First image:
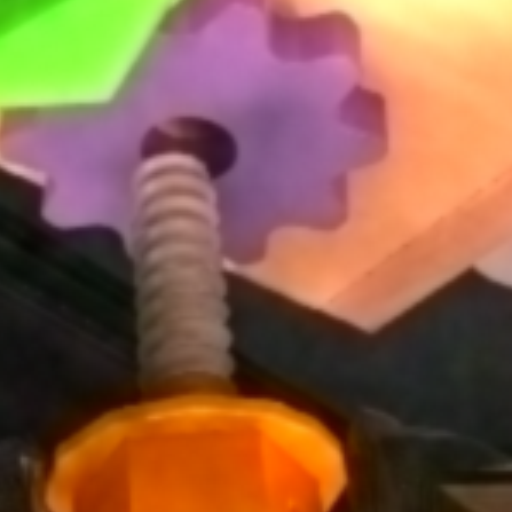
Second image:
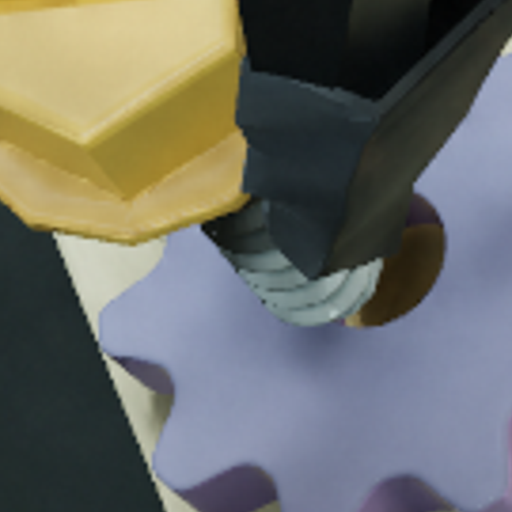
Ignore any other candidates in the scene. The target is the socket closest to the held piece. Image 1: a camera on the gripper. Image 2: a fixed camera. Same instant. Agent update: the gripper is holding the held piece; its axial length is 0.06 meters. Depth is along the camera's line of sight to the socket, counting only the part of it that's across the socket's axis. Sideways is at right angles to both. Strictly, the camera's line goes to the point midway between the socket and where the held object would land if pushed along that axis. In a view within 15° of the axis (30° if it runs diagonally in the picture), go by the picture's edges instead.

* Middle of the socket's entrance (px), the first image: [188, 151]
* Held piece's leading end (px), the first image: [169, 177]
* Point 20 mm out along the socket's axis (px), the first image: [181, 266]
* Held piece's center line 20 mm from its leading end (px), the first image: [177, 289]
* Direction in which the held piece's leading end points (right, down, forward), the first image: [-0.04, -0.73, 0.68]
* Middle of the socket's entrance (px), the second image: [374, 256]
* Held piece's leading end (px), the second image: [322, 268]
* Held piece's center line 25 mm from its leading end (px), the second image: [231, 153]
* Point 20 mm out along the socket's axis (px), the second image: [278, 162]
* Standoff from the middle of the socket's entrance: 2 mm
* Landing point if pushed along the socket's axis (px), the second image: [331, 277]
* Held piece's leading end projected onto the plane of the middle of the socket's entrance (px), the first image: [170, 167]

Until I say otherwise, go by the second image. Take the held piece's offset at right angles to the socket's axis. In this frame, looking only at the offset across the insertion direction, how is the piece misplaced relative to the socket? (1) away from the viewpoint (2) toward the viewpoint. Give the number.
1

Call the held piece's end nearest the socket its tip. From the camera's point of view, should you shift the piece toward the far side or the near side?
The near side

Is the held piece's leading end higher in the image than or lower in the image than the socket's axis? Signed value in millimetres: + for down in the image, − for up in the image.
4

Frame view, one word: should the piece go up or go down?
up

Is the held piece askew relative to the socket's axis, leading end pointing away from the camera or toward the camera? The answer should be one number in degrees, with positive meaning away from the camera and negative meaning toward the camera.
6

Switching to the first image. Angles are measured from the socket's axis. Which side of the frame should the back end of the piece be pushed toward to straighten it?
Left

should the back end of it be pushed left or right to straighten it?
left
